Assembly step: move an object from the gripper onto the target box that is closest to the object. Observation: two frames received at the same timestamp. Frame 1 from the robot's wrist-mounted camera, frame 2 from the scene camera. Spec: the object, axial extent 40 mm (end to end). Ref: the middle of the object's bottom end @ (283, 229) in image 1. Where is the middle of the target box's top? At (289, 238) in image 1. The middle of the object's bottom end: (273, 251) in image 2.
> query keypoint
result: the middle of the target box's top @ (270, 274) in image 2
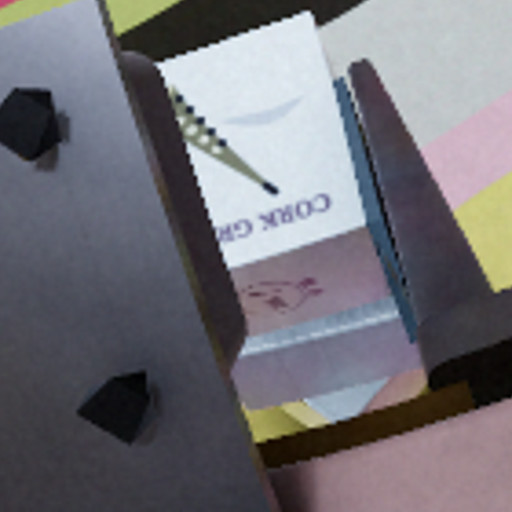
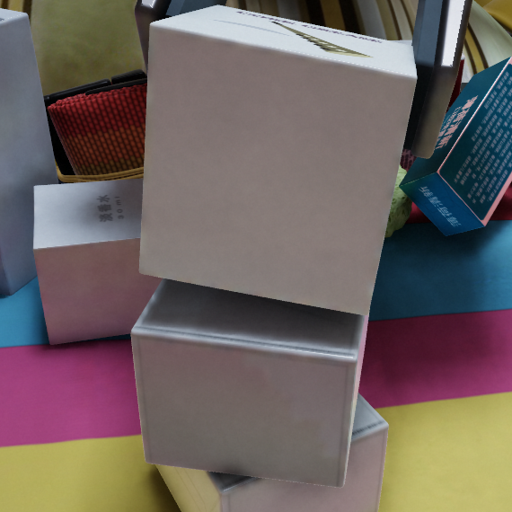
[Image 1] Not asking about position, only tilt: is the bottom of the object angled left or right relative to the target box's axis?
Right
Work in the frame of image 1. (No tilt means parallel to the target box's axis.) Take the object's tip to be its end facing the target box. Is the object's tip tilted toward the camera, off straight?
No.
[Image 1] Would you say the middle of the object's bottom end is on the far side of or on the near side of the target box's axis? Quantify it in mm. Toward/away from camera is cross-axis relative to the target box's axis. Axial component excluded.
0.5 mm to the near side
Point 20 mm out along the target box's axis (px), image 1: (269, 188)
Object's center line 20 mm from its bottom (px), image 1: (255, 192)
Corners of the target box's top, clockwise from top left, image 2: (200, 210), (379, 231), (361, 359), (126, 331)
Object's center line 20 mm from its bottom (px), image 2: (286, 150)
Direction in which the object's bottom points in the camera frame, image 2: [-0.18, 0.88, 0.44]
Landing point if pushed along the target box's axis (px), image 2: (272, 273)
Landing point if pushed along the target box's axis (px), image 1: (288, 241)
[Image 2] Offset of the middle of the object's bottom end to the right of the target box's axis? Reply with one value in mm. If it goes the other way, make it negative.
+0.5
